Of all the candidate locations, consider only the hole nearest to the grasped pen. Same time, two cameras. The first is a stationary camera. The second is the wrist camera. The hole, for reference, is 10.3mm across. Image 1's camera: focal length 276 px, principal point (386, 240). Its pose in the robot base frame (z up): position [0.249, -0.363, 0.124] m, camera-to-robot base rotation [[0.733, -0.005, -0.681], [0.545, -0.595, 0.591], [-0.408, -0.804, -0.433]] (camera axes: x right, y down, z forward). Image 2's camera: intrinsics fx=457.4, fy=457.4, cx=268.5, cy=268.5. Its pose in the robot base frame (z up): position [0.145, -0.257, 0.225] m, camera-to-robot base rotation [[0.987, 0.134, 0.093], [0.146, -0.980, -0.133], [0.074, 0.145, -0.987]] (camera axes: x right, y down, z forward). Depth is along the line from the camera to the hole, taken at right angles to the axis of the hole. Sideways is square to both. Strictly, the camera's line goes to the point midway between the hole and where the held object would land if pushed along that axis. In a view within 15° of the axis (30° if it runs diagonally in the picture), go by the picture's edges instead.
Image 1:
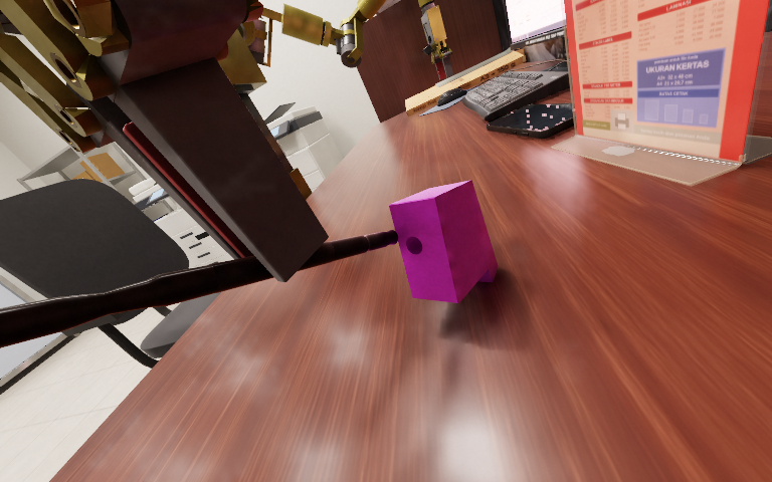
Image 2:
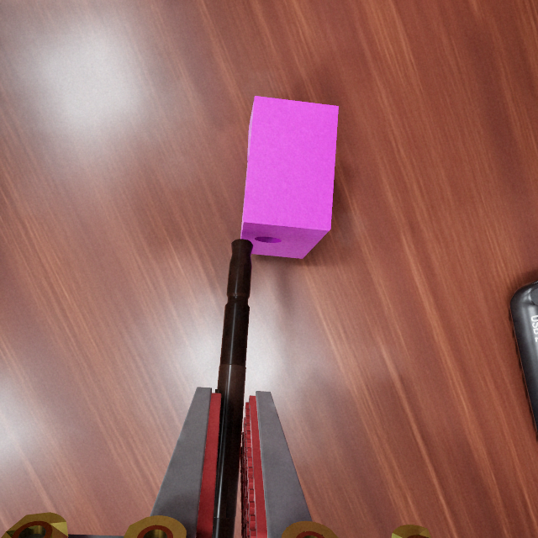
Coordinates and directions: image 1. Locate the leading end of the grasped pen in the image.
(393, 237)

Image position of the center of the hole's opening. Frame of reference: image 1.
(414, 245)

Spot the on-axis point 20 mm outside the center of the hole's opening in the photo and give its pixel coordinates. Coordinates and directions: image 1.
(391, 260)

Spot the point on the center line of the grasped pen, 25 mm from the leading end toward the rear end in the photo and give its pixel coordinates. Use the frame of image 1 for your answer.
(360, 244)

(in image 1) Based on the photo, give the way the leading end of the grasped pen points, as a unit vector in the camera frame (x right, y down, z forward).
[0.64, -0.16, 0.75]

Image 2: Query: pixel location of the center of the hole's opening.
(268, 239)

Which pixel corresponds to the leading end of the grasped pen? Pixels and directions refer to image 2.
(242, 242)

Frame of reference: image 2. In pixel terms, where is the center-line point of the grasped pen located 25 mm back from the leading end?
(237, 309)

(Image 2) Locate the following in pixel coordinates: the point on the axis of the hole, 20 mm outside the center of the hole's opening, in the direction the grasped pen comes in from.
(263, 292)

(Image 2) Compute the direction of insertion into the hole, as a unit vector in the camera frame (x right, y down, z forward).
[0.08, -0.98, 0.15]

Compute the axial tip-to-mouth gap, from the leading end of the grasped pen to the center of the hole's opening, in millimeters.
3.4

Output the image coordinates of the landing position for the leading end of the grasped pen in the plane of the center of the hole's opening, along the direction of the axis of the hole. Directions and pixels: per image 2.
(243, 233)

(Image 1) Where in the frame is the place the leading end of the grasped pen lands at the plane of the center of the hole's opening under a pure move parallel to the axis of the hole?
(397, 235)

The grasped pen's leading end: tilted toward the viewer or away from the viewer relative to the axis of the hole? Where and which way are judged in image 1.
away

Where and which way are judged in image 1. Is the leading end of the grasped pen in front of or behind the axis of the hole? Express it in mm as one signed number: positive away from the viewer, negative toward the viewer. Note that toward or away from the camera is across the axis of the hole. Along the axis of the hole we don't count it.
6.5

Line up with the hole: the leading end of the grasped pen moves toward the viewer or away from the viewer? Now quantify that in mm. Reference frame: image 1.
6.5 mm toward

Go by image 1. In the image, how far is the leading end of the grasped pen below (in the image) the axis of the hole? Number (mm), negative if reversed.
-9.7

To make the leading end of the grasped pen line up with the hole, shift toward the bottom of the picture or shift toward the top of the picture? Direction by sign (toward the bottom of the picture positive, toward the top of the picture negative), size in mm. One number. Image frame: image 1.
9.7

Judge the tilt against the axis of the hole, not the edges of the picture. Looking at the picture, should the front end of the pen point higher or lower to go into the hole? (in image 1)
higher

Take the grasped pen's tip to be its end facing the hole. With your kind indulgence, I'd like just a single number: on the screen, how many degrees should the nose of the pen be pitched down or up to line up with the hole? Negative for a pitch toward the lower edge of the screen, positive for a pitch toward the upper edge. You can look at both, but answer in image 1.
+9.8°

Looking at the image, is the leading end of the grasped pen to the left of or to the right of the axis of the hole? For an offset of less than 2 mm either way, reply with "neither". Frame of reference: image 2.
left

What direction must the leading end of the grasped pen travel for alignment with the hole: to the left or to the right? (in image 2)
right

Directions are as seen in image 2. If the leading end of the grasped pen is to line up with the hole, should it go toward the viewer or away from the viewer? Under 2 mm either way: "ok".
away

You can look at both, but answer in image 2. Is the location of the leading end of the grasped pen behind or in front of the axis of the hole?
in front
